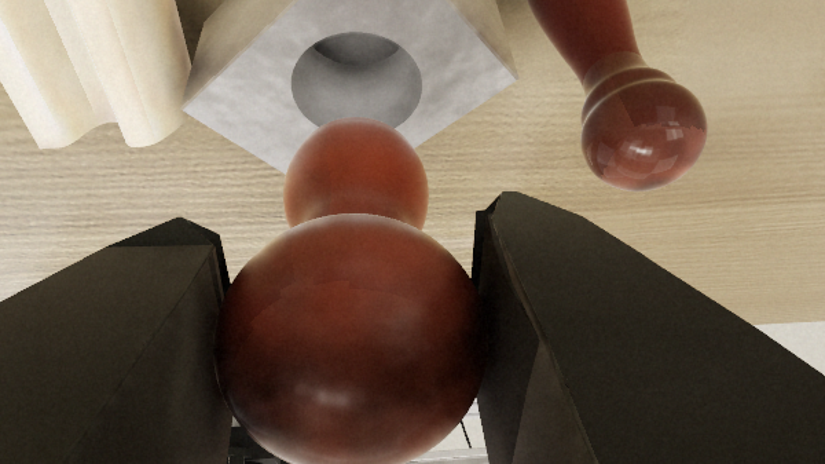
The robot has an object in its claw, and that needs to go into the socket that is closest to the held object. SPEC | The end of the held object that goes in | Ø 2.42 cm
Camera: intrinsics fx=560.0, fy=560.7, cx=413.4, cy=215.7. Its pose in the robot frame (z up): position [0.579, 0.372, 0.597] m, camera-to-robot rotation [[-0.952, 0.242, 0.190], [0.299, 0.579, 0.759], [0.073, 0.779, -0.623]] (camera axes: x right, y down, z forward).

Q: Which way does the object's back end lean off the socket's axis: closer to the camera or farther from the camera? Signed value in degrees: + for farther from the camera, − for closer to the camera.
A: -26
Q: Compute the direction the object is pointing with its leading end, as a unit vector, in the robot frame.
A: [0.15, 0.41, -0.90]
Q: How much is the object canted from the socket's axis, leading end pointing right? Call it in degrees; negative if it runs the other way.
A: 1
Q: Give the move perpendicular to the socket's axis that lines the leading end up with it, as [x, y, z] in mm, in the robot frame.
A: [-0.2, 0.2, 0.0]
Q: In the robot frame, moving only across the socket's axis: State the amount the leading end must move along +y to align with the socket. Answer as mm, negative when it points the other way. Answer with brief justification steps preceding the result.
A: Move right ≈ 0.3 mm, along [-0.93, 0.36, 0.00]
Move farther from the camera ≈ 0.1 mm, along [0.36, 0.93, 0.00]
y: 0.3 × 0.36 + 0.1 × 0.93 = 0.2 mm
So: 0.2
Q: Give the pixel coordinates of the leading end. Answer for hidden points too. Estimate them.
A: (357, 178)
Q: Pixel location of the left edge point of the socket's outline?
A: (291, 88)
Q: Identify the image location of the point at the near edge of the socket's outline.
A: (356, 31)
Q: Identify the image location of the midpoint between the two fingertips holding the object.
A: (355, 284)
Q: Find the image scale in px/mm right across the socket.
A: 4.8
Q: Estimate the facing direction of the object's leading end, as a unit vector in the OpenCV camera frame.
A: [-0.08, -0.43, 0.90]
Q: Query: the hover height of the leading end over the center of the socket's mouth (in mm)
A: 25.3 mm
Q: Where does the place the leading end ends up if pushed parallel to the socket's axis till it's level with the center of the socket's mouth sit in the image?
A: (356, 89)
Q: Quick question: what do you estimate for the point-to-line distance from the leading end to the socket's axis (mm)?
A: 0.3 mm
